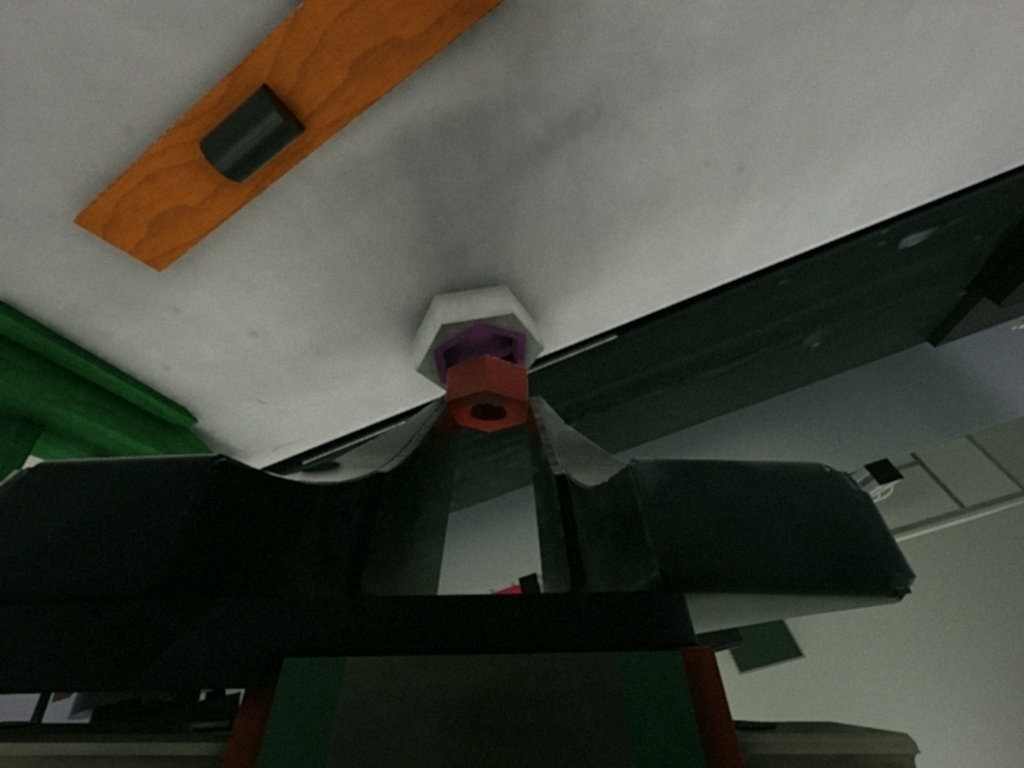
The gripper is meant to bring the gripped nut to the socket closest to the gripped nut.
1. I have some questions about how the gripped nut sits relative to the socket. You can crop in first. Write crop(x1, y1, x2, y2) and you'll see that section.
crop(430, 300, 570, 440)
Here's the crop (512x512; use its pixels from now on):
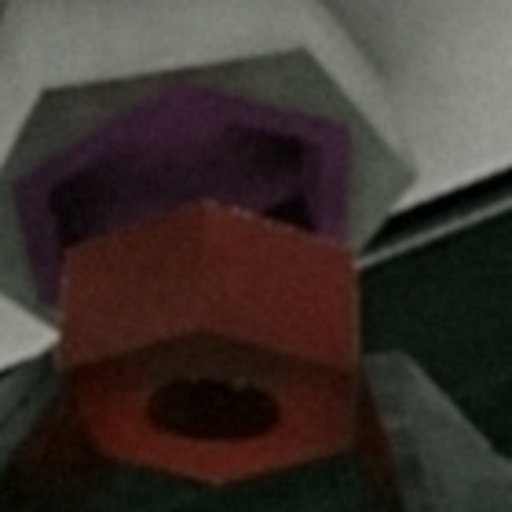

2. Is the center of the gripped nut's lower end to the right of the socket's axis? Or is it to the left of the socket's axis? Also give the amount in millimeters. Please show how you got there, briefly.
Leading end at [215, 291], socket at [189, 219]
Gap along the axis ≈ 10.6 mm
Pushed straight in, it lands at [195, 214]
Its miss has a component of 7.3 px to the right
Scale that way ≈ 9.4 px/mm
Offset = 7.3 / 9.4 = 0.8 mm
=> 0.8 mm right

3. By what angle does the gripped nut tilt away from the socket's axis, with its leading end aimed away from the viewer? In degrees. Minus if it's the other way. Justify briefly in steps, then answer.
If it were straight, the gripped nut would be seen about 53° from end-on
It's seen about 58° from end-on
Its tail end leans 58 - 53 = 5° away from the viewer, so its leading end points toward the viewer
=> -5

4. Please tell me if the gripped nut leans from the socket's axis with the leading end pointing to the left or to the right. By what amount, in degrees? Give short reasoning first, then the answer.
Leading end at [215, 291]
10 mm back along its center line: [211, 377]
If it were straight, that would be at [234, 370]
The difference has a component of 24.2 px to the left
At about 10.22 px/mm, that's 24.2 / 10.22 = 2.4 mm
Its tail end leans asin(2.4 / 10) = 14° that way, so its leading end points to the right
=> 14° right

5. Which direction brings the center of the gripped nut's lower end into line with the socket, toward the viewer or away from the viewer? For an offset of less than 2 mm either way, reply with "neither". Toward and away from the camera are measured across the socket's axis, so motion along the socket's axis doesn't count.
neither

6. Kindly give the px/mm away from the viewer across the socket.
6.1

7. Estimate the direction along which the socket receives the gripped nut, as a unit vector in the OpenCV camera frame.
[-0.23, -0.78, 0.58]

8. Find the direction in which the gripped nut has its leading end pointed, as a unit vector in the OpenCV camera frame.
[0.00, -0.85, 0.52]
